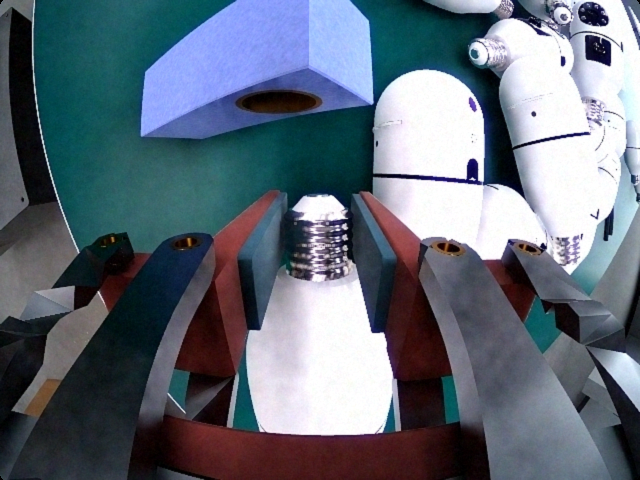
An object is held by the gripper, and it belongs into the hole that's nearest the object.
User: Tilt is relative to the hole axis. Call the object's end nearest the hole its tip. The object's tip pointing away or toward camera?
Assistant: toward

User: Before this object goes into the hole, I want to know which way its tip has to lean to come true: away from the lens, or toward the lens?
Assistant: Away from the lens

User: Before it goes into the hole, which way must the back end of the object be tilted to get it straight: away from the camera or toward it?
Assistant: The back end must be tilted 2° toward the camera.

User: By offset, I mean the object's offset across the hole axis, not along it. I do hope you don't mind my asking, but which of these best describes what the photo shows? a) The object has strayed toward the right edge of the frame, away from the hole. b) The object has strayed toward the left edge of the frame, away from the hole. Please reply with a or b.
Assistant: a

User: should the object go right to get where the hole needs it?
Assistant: no

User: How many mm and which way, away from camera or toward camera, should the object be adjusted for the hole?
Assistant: 2.5 mm toward the camera.
